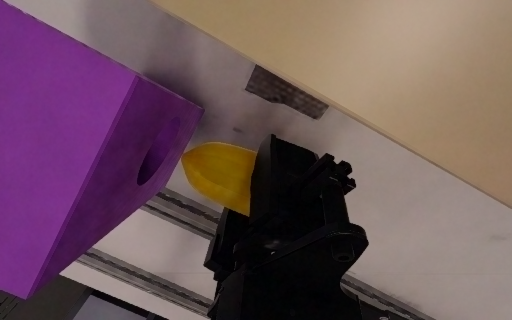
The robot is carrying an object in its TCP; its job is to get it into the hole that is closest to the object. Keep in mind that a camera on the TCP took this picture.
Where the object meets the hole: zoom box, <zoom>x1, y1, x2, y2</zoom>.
<zoom>120, 90, 280, 250</zoom>
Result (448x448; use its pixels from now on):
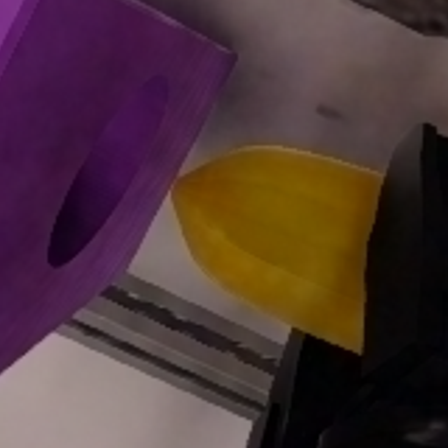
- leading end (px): (172, 187)
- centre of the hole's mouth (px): (113, 170)
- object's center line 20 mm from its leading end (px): (283, 228)
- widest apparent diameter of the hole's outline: 222 px
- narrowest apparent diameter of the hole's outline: 51 px
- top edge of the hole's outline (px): (167, 77)
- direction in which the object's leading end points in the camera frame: [-0.88, -0.36, -0.32]
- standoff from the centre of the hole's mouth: 0.9 cm
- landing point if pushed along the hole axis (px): (123, 161)
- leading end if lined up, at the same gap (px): (163, 196)
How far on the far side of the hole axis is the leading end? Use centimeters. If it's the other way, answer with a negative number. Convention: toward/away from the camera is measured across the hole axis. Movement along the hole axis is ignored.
+0.3
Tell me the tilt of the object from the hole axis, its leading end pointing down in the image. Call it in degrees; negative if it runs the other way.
+7
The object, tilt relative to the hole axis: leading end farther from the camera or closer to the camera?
closer
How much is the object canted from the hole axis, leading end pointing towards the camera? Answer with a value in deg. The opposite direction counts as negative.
+10
